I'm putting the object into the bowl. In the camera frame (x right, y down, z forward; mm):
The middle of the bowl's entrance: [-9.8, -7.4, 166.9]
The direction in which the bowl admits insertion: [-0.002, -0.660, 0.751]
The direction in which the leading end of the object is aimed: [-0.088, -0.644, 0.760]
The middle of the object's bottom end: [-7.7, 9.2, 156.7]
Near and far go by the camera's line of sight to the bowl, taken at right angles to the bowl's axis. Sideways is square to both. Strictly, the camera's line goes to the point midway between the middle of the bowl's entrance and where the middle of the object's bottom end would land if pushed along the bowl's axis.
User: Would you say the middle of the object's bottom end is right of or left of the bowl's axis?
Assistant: right
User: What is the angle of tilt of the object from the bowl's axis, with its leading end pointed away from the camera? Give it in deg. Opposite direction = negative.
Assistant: 1
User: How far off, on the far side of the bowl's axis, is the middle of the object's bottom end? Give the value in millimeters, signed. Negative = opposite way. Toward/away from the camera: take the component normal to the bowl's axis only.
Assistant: 5.5
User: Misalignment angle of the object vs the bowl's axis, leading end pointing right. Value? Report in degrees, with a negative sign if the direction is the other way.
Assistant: -5
